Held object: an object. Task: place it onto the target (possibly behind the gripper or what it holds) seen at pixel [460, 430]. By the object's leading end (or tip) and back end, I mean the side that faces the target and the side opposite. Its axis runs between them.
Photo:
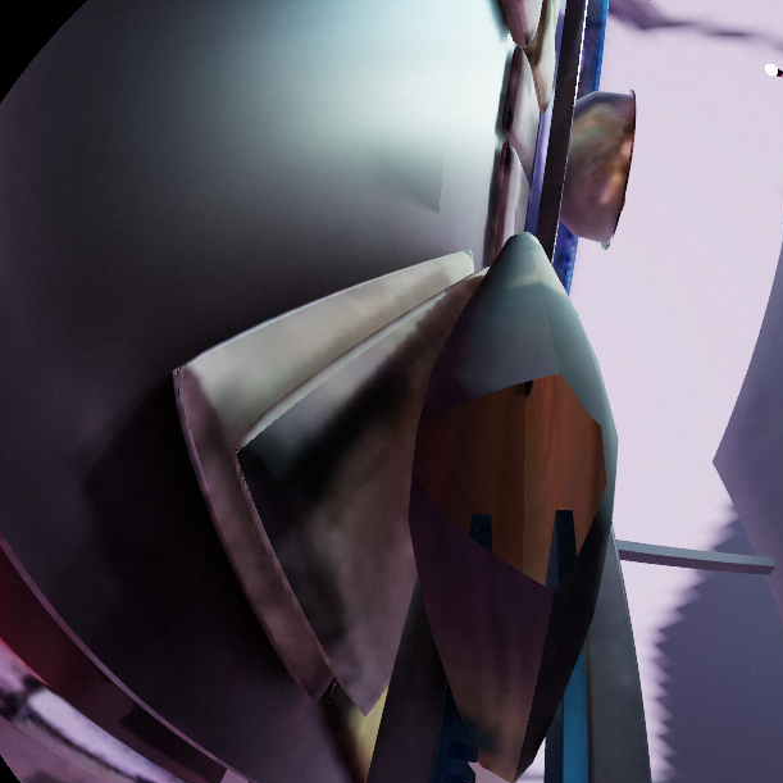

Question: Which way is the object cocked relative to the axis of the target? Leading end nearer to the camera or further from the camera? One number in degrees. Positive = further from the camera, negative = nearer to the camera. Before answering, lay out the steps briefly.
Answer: If it were straight, the object would be seen about 85° from end-on
It's seen about 86° from end-on
Its back end leans 86 - 85 = 1° further from the camera, so its leading end points nearer to the camera
Answer: -1
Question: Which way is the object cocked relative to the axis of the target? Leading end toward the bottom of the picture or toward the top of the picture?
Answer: down
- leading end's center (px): (495, 400)
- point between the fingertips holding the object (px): (520, 546)
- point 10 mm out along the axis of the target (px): (490, 436)
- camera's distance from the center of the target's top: 13.5 cm
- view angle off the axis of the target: 81°
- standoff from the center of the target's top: 11.2 mm
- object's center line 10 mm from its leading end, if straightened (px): (530, 406)
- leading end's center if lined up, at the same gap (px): (493, 436)
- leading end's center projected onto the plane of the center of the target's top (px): (456, 393)
